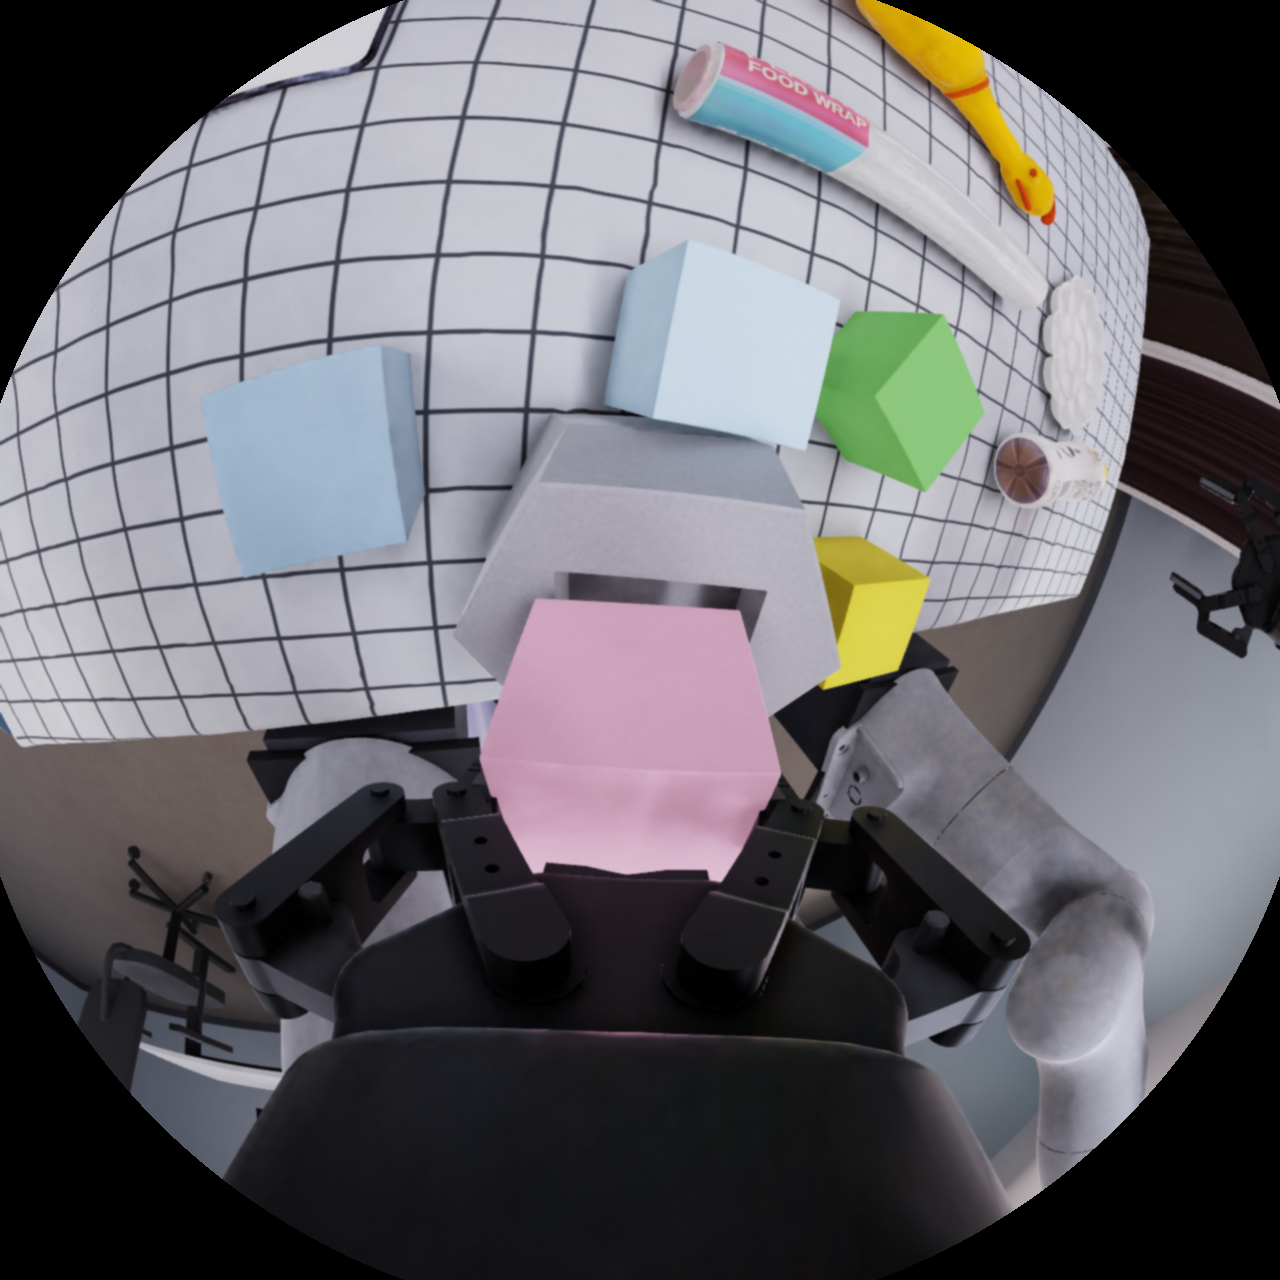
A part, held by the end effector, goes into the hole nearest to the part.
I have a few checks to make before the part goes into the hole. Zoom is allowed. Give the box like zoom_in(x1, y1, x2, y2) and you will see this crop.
zoom_in(450, 460, 940, 950)
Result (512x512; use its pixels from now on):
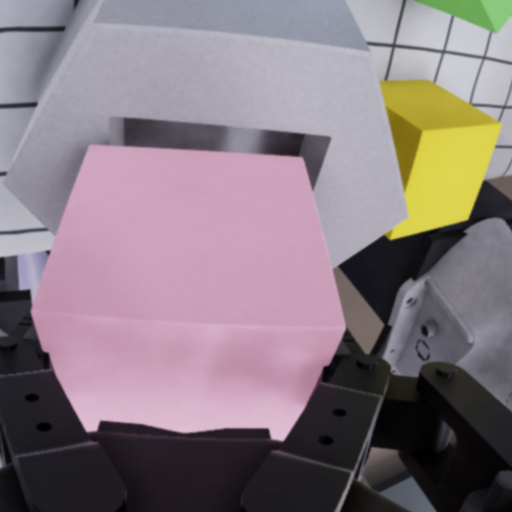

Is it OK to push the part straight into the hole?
Not yet. Tilt the part's tail end 9.3° away from the viewer, pivoting on its leading end. Move the part 6.7 mm to the right and 5.0 mm toward the viewer. Then guide it straight in.
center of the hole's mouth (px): (210, 202)
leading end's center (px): (191, 231)
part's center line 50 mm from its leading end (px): (185, 344)
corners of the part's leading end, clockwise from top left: (88, 143), (303, 156), (271, 298), (103, 289)
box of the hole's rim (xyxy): [108, 116, 332, 265]
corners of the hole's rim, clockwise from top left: (108, 116), (332, 136), (285, 265), (116, 252)
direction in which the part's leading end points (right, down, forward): [0.02, -0.60, 0.80]
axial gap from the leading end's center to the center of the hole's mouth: 10.0 mm
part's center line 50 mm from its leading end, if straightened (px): (183, 357)
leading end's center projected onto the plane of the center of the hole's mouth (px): (192, 210)
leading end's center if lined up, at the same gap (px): (210, 223)
